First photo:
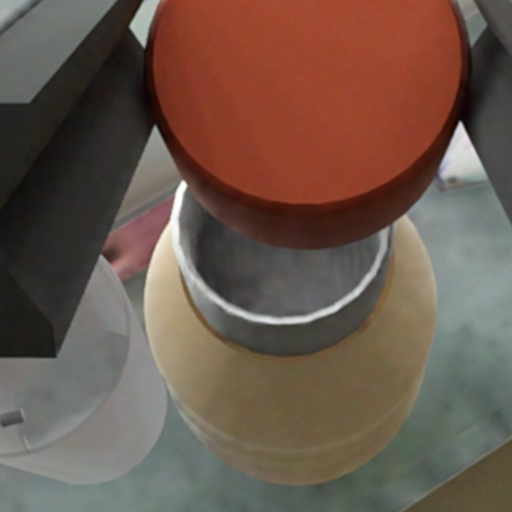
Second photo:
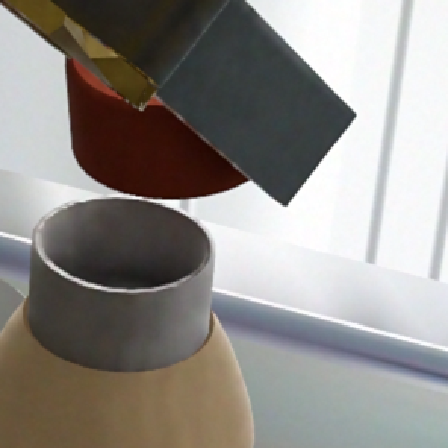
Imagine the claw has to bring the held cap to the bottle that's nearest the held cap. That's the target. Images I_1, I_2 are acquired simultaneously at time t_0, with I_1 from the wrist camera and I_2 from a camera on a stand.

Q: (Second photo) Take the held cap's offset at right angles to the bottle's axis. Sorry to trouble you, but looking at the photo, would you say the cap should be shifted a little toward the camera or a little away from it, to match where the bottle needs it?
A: toward
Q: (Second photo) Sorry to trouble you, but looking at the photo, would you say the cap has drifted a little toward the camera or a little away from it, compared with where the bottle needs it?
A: away
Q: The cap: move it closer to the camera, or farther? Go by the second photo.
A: Closer
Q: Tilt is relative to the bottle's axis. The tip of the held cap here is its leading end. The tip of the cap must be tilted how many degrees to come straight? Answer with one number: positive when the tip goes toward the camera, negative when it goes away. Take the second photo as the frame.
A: +5°
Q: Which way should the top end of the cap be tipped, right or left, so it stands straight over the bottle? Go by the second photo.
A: It should be tipped right.
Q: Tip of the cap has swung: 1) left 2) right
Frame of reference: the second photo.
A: 2
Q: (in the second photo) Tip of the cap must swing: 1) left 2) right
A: 1
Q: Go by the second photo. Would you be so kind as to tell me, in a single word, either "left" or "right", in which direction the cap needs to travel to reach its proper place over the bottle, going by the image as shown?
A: left
